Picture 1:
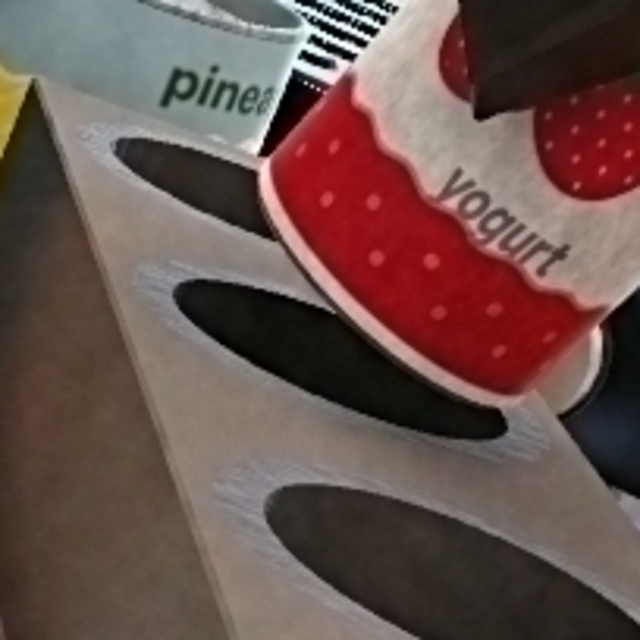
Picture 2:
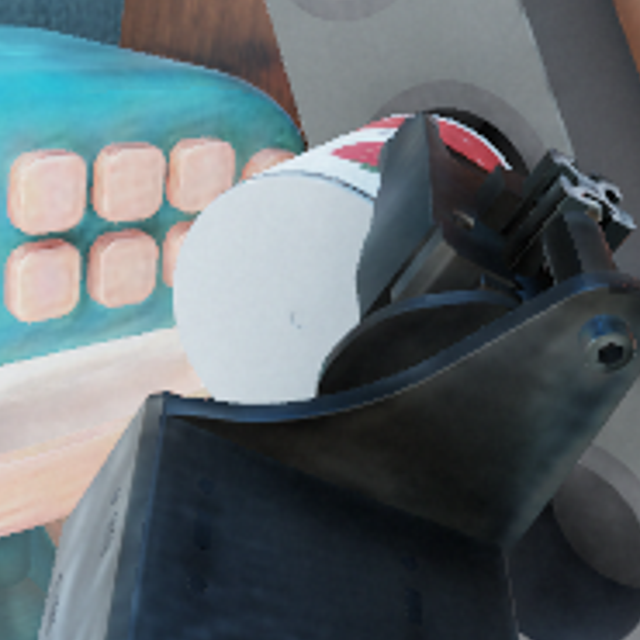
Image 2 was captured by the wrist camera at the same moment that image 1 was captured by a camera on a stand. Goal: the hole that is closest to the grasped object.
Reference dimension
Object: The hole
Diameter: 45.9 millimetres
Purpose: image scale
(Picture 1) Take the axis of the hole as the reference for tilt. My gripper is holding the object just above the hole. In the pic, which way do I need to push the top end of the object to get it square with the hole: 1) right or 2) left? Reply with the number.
2
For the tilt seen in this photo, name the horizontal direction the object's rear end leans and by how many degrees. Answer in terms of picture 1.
Right, 19°
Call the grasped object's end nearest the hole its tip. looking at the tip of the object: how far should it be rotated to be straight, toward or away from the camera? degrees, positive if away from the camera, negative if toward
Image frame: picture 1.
-8°
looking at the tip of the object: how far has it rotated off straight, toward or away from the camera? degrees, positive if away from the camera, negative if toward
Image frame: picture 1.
+8°
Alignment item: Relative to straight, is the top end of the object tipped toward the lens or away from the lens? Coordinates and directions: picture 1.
The top end is tipped 8° toward the lens.
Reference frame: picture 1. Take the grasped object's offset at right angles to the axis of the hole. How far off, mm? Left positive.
-2.0 mm
